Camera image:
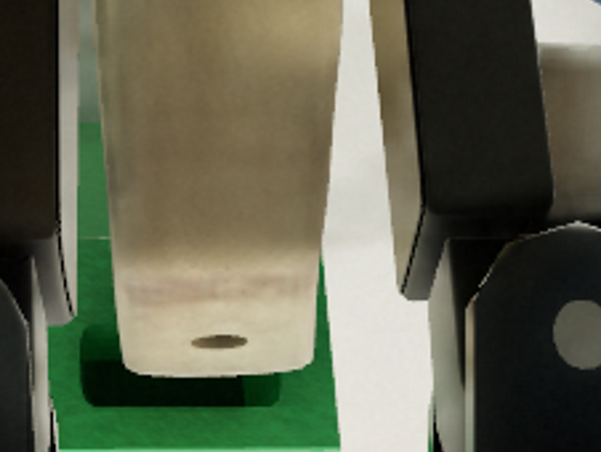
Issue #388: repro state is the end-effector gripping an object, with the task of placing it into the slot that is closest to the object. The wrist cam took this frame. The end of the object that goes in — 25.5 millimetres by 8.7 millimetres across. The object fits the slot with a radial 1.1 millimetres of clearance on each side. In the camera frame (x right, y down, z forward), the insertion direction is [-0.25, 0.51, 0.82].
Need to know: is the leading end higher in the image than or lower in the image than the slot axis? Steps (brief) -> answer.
Leading end at (220, 346), slot at (181, 365)
Gap along the axis ≈ 1.1 mm
Pushed straight in, it lands at (218, 348)
Its miss has a component of 19.7 px up in the image
Scale that way ≈ 7.47 px/mm
Offset = 19.7 / 7.47 = 2.6 mm
Final answer: higher
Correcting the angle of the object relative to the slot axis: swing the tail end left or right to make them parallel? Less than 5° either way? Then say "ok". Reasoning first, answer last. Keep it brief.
Leading end at (220, 346)
50 mm back along its center line: (220, 234)
If it were straight, that would be at (333, 228)
The difference has a component of 109.7 px left
At about 8.42 px/mm, that's 109.7 / 8.42 = 13.0 mm
Its tail end leans asin(13.0 / 50) = 15° that way, so its leading end points right
Final answer: right
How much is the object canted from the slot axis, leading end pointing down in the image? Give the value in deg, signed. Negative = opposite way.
-1
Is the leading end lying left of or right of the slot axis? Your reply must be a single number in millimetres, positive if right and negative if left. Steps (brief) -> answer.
Leading end at (220, 346), slot at (181, 365)
Gap along the axis ≈ 1.1 mm
Pushed straight in, it lands at (218, 348)
Its miss has a component of 37.4 px right
Scale that way ≈ 7.2 px/mm
Offset = 37.4 / 7.2 = 5.2 mm
Final answer: 5.2
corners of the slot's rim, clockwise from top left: (78, 324), (276, 325), (283, 406), (81, 406)
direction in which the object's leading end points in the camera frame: [0.02, 0.51, 0.86]
